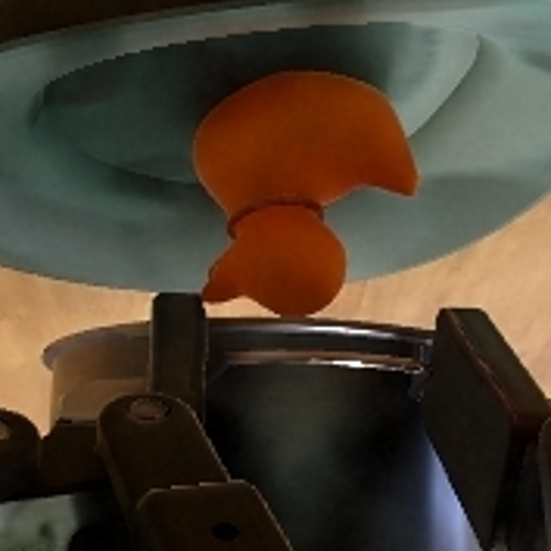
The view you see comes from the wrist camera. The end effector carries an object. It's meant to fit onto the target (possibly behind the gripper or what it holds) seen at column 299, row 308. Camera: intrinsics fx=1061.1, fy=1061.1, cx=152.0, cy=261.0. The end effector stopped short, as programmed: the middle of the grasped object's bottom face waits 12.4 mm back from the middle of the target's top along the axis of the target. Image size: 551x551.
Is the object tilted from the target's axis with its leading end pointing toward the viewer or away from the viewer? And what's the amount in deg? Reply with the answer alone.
9 deg toward
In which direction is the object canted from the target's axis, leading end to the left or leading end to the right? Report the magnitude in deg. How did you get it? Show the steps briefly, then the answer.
Leading end at (272, 364)
20 mm back along its center line: (271, 461)
If it were straight, that would be at (286, 458)
The difference has a component of 15.4 px to the left
At about 4.98 px/mm, that's 15.4 / 4.98 = 3.1 mm
Its back end leans asin(3.1 / 20) = 9° that way, so its leading end points to the right
So: 9 deg right
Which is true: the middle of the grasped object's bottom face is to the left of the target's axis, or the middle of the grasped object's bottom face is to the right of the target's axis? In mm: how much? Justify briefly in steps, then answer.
Leading end at (272, 364), target at (299, 308)
Gap along the axis ≈ 12.4 mm
Pushed straight on, it lands at (264, 309)
Its miss has a component of 35.0 px to the left
Scale that way ≈ 4.7 px/mm
Offset = 35.0 / 4.7 = 7.4 mm
So: 7.4 mm left
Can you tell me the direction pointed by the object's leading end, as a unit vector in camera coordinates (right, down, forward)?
[0.04, -0.96, 0.27]
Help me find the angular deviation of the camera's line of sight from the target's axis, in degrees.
68
